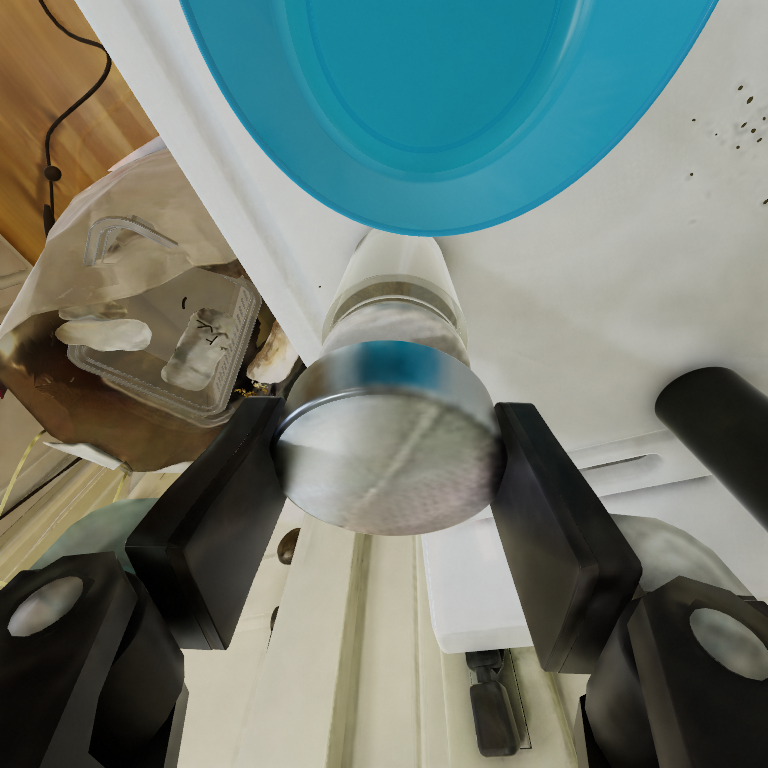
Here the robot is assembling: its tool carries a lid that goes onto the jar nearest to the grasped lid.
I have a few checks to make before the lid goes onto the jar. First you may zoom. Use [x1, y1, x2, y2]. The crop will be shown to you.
[170, 160, 530, 520]
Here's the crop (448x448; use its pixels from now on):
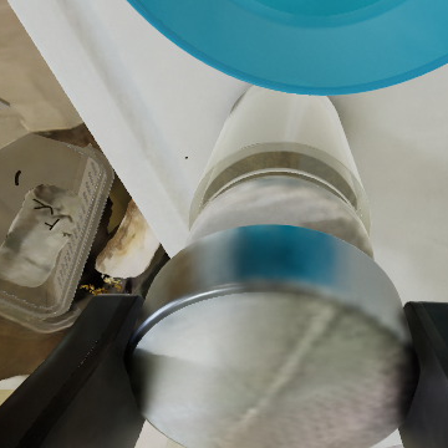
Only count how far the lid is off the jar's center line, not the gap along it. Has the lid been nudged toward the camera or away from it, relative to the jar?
Away from it
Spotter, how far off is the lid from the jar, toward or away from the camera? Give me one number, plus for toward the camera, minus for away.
-2 mm
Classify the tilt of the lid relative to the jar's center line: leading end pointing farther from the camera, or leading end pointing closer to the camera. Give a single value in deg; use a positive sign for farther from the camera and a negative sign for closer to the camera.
-4
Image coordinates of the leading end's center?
(272, 330)
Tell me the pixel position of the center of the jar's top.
(276, 280)
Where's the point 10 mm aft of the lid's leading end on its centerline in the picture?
(270, 375)
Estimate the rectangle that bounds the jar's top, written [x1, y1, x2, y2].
[180, 190, 375, 349]
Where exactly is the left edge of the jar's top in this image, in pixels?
(179, 276)
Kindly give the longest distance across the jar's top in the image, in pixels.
196 px
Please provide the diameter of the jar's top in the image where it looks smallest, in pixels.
159 px
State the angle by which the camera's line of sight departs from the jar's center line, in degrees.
36°
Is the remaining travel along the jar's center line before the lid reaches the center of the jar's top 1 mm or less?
no
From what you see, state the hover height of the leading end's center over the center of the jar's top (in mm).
13 mm
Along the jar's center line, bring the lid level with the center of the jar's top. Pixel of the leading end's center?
(274, 287)
